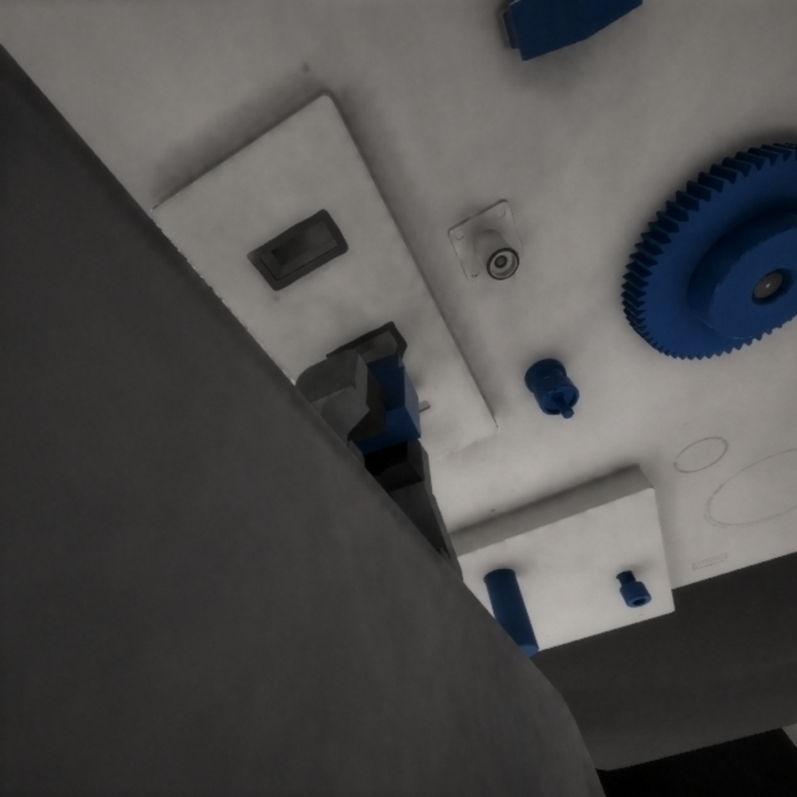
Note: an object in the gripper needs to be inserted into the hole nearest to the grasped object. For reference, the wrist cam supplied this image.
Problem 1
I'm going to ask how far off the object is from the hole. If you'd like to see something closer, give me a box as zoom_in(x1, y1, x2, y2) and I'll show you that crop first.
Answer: zoom_in(310, 260, 460, 410)
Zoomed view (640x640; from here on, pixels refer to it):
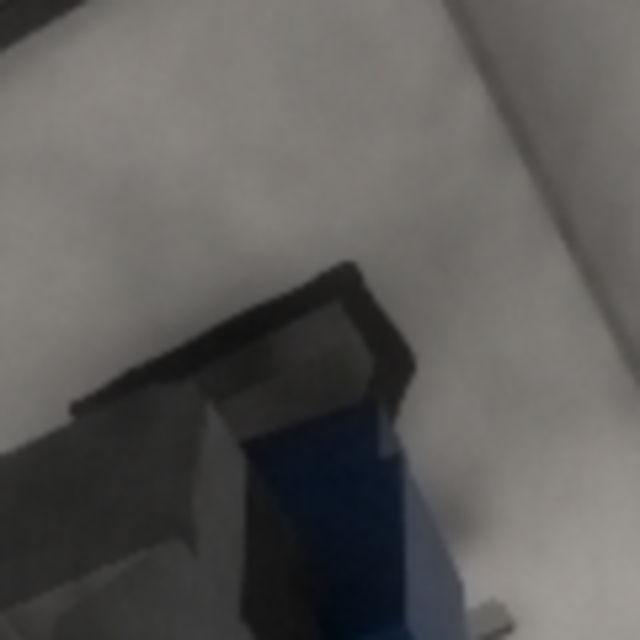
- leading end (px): [288, 474]
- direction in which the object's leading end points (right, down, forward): [-0.02, -0.65, 0.76]
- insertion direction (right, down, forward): [-0.10, -0.63, 0.77]
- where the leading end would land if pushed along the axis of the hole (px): [284, 437]
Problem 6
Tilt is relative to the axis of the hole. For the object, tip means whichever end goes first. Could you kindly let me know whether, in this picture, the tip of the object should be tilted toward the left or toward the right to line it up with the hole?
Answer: The tip should be tilted toward the left.
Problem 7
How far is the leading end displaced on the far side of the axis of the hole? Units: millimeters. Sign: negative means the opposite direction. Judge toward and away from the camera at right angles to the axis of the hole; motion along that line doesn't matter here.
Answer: 3
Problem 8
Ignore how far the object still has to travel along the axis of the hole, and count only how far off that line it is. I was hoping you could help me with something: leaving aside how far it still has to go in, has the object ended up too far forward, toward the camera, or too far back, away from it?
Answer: back
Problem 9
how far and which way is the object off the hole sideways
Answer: 2 mm right
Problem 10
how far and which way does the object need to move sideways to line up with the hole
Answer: 2 mm left
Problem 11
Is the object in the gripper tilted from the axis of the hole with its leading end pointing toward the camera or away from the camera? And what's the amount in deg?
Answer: toward, 1.1°
